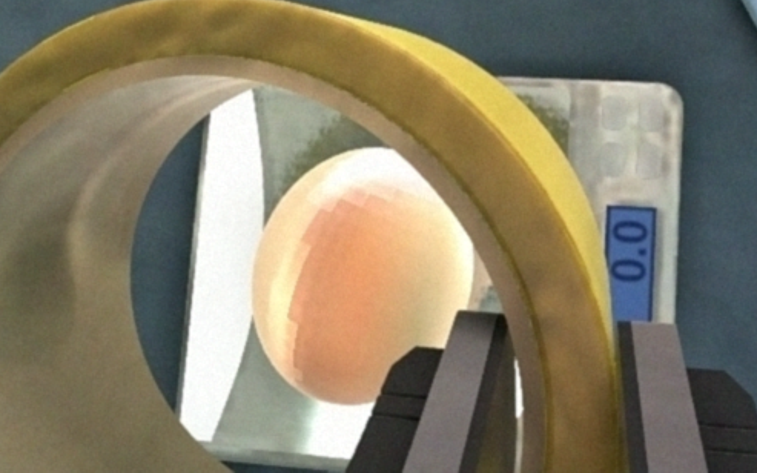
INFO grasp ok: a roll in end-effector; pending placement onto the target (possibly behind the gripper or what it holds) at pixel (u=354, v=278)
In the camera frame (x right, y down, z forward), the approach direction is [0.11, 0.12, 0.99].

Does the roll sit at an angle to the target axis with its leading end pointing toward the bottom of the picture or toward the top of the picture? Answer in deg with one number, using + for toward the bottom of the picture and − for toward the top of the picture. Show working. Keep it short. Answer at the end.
Leading end at [323, 293]
50 mm back along its center line: [208, 385]
If it were straight, that would be at [275, 331]
The difference has a component of 56.4 px toward the bottom of the picture
At about 7.9 px/mm, that's 56.4 / 7.9 = 7.1 mm
Its rear end leans asin(7.1 / 50) = 8° that way, so its leading end points toward the top of the picture
=> -8
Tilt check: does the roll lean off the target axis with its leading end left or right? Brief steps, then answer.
Leading end at [323, 293]
50 mm back along its center line: [208, 385]
If it were straight, that would be at [275, 331]
The difference has a component of 69.3 px left
At about 7.54 px/mm, that's 69.3 / 7.54 = 9.2 mm
Its rear end leans asin(9.2 / 50) = 11° that way, so its leading end points right
=> right
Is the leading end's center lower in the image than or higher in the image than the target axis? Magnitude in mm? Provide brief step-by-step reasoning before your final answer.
Leading end at [323, 293], target at [354, 278]
Gap along the axis ≈ 16.1 mm
Pushed straight on, it lands at [332, 285]
Its miss has a component of 7.2 px toward the bottom of the picture
Scale that way ≈ 4.97 px/mm
Offset = 7.2 / 4.97 = 1.4 mm
=> lower, 1.4 mm
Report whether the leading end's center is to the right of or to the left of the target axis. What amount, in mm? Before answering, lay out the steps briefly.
Leading end at [323, 293], target at [354, 278]
Gap along the axis ≈ 16.1 mm
Pushed straight on, it lands at [332, 285]
Its miss has a component of 21.9 px left
Scale that way ≈ 4.86 px/mm
Offset = 21.9 / 4.86 = 4.5 mm
=> left, 4.5 mm
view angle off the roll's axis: 22°
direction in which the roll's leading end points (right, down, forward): [0.29, -0.03, 0.96]
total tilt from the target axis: 13°
